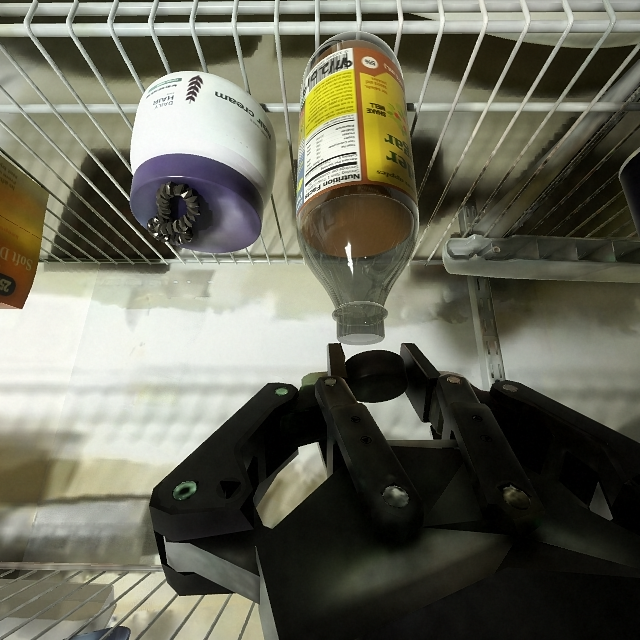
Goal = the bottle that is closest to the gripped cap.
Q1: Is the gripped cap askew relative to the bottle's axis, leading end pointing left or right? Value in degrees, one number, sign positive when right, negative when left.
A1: -5
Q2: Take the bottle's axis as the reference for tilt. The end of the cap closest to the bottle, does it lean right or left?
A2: It leans left.
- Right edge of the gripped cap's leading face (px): (404, 364)
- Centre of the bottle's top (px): (360, 340)
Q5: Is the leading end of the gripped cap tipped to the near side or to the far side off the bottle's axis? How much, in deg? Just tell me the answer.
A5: 20 degrees to the far side
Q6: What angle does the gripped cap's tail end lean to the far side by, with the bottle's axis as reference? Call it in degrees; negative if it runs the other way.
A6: -20
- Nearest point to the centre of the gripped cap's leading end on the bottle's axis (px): (360, 367)
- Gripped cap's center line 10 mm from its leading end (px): (375, 384)
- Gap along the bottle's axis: 13.9 mm
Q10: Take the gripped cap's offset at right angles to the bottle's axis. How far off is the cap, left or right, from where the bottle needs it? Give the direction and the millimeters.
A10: 6.0 mm right
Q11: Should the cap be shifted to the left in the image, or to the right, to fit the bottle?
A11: It should be shifted to the left.
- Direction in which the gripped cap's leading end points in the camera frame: [-0.02, -0.77, 0.64]
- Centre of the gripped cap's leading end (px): (373, 366)
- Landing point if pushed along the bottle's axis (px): (372, 339)
